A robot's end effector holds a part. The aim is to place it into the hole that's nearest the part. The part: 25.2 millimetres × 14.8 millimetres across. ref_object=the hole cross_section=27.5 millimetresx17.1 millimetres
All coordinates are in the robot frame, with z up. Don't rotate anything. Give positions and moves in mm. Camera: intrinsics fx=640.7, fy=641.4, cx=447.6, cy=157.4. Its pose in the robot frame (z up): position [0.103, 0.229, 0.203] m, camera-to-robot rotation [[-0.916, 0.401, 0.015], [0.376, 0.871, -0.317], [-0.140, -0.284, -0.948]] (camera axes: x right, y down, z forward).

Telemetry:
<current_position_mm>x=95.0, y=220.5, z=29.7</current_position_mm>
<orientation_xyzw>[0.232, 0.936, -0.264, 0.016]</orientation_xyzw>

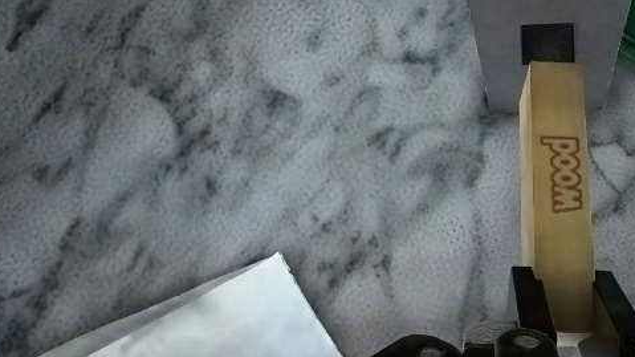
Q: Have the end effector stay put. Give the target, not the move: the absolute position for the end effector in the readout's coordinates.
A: x=95.0, y=220.5, z=29.7

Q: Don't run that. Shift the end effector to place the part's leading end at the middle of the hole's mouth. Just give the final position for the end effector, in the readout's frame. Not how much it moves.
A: x=89.9, y=209.3, z=30.3
